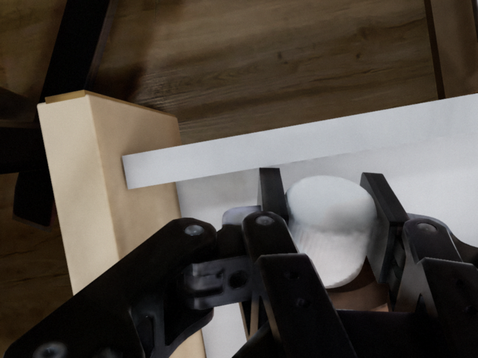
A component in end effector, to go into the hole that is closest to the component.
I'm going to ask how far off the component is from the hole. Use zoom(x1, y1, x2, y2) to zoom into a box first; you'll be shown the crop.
zoom(248, 128, 478, 358)
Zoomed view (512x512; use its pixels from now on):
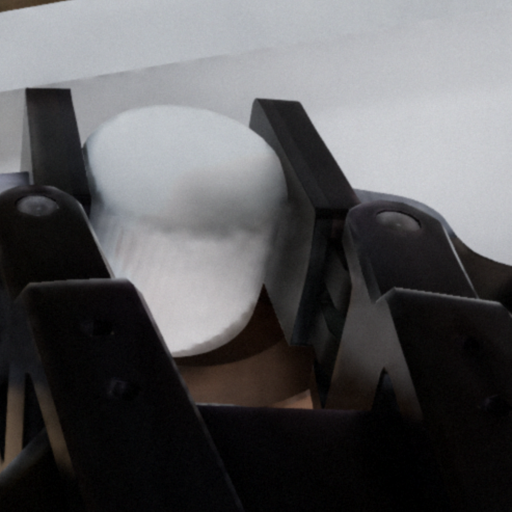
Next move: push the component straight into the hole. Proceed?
No. Swing the component's tail end 14.1 degrees left and 6.6 degrees farther from the camera, pivoting on its leading end. Shift the component 6 mm right and 1 mm farther from the camera. Then slide it straight in.
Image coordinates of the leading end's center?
[156, 278]
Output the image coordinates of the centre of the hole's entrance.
[200, 291]
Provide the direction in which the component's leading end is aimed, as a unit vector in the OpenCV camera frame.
[-0.03, 0.80, 0.60]
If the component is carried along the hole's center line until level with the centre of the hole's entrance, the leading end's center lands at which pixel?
[159, 300]
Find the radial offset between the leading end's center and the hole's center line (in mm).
7 mm
